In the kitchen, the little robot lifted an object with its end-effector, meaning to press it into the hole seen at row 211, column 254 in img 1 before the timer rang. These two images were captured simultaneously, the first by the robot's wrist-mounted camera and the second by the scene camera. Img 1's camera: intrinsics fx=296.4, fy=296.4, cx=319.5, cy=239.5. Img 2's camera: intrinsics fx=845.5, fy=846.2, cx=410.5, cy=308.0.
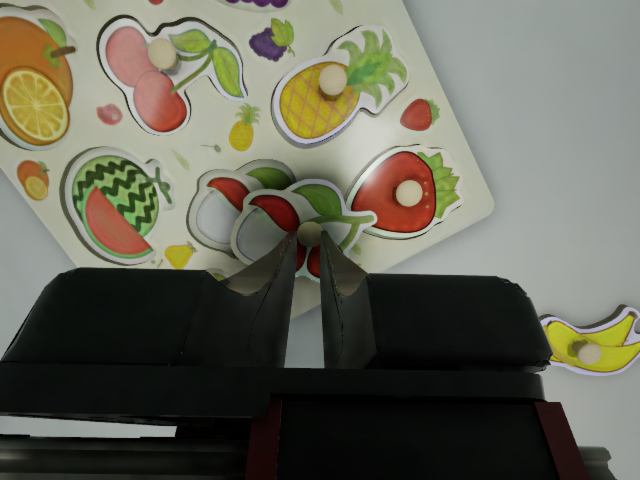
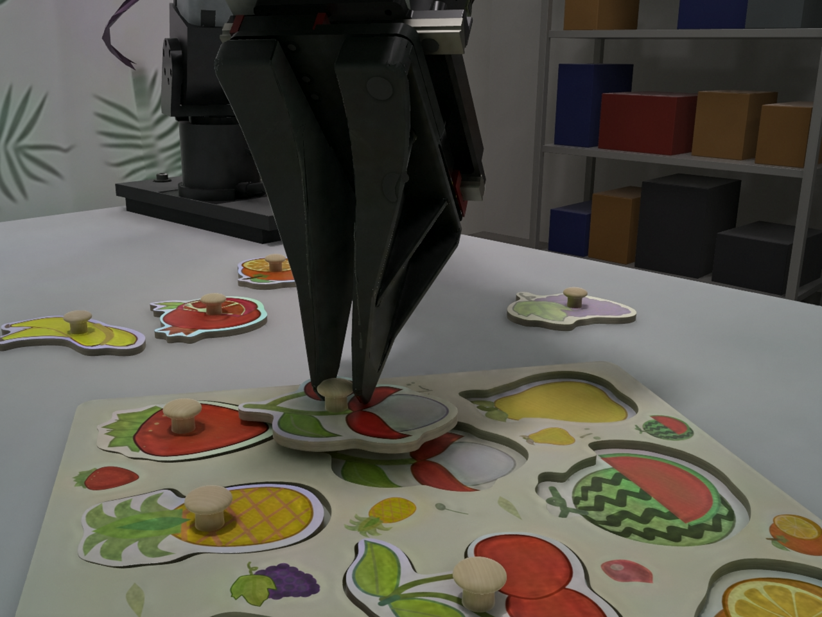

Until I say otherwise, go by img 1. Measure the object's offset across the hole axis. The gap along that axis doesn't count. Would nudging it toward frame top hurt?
No
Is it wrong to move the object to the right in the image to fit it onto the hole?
Yes
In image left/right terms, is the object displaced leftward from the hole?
No
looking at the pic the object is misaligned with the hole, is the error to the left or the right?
to the right
